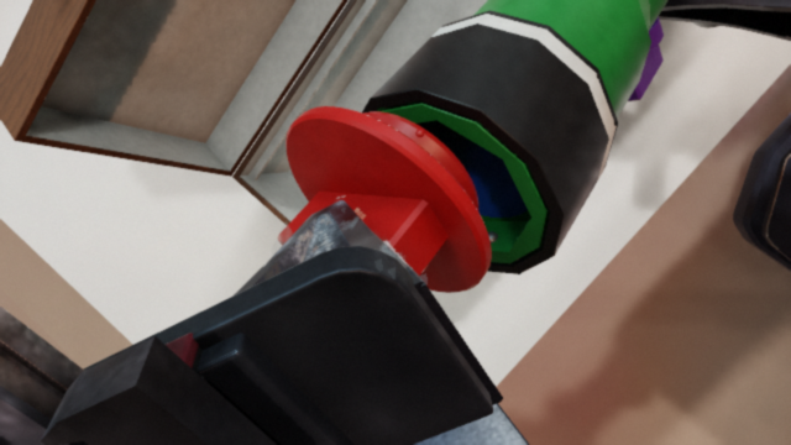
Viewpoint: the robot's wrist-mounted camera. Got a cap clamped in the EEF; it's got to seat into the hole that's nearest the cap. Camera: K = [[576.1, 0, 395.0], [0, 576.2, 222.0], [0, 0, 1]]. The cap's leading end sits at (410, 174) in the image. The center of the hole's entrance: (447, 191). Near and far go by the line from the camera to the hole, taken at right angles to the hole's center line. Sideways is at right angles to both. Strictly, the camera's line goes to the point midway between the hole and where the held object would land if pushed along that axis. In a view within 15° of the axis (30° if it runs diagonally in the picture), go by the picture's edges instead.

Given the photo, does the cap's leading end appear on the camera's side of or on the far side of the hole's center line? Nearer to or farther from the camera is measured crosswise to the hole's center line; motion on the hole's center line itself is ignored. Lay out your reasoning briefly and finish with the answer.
Leading end at (410, 174), hole at (447, 191)
Gap along the axis ≈ 5.0 mm
Pushed straight in, it lands at (421, 162)
Its miss has a component of 5.7 px towards the camera
Scale that way ≈ 2.3 px/mm
Offset = 5.7 / 2.3 = 2.5 mm
So: Camera's side
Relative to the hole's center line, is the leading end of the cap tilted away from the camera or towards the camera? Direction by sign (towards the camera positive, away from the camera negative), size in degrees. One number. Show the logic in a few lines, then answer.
If it were straight, the cap would be seen about 55° from end-on
It's seen about 59° from end-on
Its rear end leans 59 - 55 = 4° away from the camera, so its leading end points towards the camera
So: +4
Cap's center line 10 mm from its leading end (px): (387, 202)
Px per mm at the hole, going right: 3.9
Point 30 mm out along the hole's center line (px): (383, 275)
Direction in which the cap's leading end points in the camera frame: [0.57, -0.70, 0.44]
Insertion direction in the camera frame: [0.54, -0.67, 0.50]
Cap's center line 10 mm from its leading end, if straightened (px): (388, 201)
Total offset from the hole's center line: 10.3 mm
